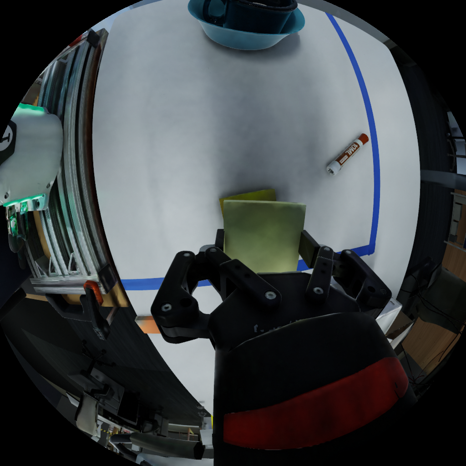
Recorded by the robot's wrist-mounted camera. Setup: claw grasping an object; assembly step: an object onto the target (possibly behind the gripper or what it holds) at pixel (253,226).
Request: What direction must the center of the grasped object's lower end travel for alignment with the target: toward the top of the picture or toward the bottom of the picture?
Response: down
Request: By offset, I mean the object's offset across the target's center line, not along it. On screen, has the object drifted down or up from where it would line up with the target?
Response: Up
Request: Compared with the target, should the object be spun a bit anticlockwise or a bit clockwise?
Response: anticlockwise
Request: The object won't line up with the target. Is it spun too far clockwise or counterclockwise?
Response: It's spun 11.9° too far clockwise.
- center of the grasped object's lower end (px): (262, 238)
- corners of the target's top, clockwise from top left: (218, 199), (274, 188), (282, 249), (232, 261)
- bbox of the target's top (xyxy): [218, 188, 282, 261]
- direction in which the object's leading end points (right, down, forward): [-0.01, -0.34, 0.94]
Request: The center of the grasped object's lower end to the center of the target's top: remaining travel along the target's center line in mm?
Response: Can't tell exactly at this size: about 46 to 70 mm. A closer look would help.
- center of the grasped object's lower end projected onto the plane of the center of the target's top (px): (249, 223)
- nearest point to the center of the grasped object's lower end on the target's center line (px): (267, 242)
